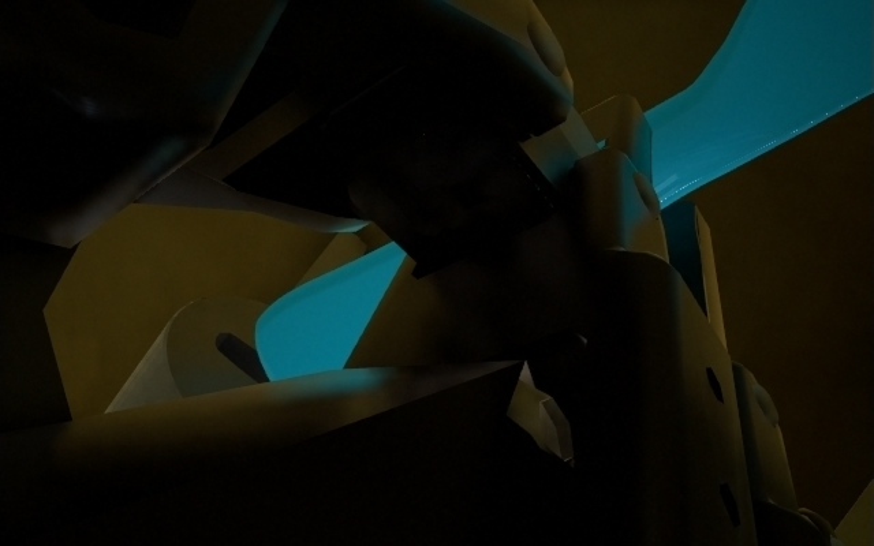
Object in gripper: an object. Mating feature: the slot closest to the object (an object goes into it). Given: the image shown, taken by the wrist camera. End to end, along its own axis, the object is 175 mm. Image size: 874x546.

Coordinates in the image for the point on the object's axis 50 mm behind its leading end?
(489, 257)
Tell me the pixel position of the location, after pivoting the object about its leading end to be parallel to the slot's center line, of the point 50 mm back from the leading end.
(430, 189)
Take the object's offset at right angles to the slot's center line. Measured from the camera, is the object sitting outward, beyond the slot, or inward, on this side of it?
Inward
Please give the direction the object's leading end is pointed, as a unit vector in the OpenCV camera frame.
[-0.82, 0.47, 0.34]
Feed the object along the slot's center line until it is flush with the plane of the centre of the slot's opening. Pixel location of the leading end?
(271, 382)
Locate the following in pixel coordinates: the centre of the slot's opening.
(276, 379)
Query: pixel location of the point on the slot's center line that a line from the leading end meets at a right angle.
(280, 374)
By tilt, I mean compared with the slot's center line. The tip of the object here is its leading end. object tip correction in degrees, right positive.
18
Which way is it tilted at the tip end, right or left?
left
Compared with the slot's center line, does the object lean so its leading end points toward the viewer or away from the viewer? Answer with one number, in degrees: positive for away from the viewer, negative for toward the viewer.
0
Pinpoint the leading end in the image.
(275, 377)
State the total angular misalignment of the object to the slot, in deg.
18 degrees
